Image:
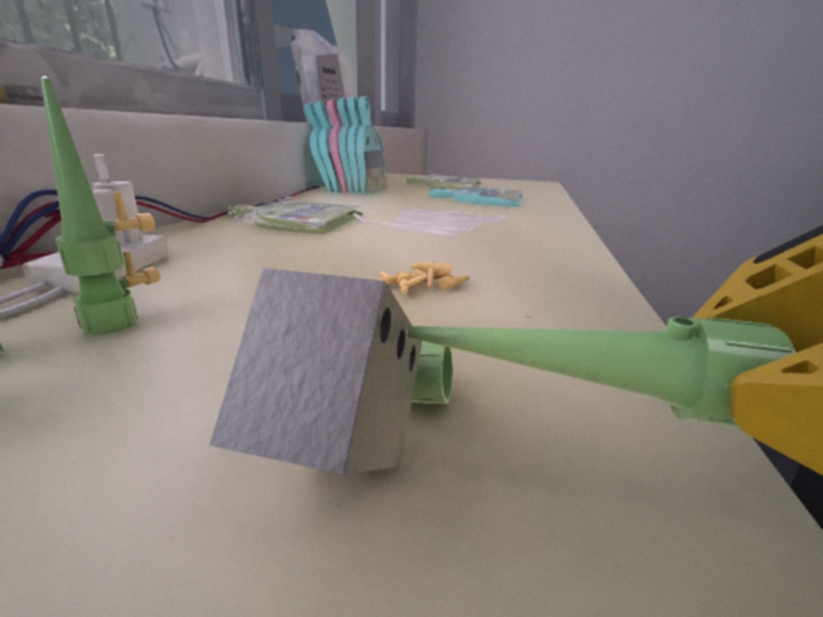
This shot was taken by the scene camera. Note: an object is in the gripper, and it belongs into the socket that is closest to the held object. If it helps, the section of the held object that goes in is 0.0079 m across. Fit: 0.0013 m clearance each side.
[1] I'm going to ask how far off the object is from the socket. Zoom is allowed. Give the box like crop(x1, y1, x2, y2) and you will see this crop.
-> crop(360, 280, 490, 410)
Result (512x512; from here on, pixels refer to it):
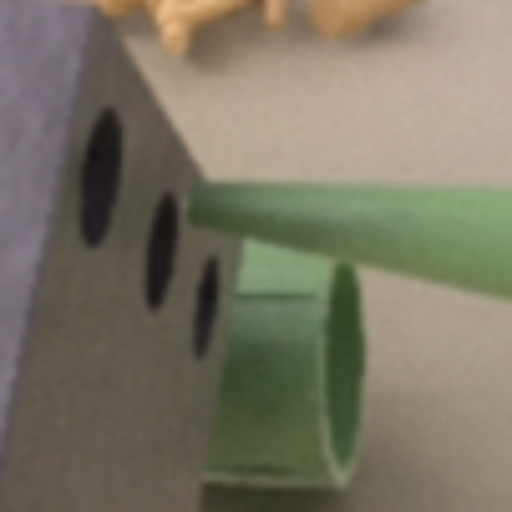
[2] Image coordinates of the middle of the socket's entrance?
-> (161, 251)
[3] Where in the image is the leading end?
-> (182, 201)
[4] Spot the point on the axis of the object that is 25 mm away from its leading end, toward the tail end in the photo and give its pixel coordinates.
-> (479, 241)
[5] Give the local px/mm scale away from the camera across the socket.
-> 2.7
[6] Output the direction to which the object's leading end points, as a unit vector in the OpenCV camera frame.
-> [-0.97, -0.12, 0.22]
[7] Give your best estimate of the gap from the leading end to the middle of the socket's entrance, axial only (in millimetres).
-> 1 mm
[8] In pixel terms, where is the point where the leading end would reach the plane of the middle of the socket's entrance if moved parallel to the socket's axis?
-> (165, 199)
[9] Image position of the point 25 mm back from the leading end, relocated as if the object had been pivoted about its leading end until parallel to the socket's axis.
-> (479, 240)
